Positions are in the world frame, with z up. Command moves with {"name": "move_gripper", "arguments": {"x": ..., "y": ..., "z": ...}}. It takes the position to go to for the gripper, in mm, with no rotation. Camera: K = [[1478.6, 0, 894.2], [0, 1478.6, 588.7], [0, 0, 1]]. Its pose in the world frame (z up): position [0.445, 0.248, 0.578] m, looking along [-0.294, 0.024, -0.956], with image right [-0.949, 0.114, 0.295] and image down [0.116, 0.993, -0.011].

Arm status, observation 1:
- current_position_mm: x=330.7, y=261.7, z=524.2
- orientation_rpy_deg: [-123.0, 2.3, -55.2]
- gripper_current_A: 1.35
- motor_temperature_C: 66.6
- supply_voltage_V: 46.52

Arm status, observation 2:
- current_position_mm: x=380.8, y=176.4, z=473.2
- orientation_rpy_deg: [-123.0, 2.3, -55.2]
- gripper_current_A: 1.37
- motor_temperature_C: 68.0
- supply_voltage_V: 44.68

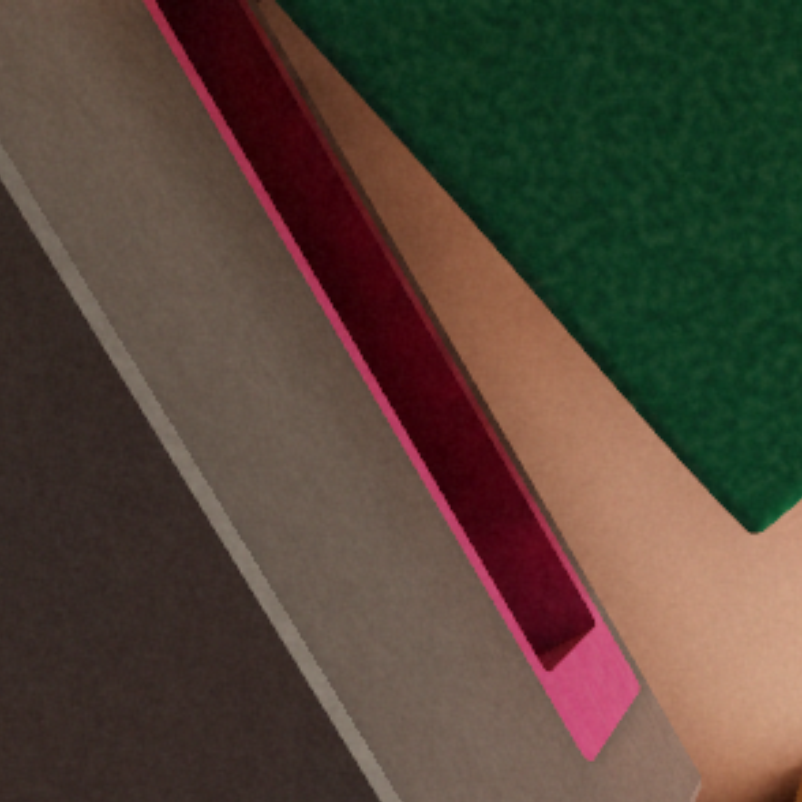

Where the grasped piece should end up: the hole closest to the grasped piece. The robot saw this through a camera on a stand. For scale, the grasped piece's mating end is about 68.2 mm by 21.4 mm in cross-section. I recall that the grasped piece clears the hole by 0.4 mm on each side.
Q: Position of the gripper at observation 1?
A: x=330.7, y=261.7, z=524.2
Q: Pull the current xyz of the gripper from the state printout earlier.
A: x=380.8, y=176.4, z=473.2
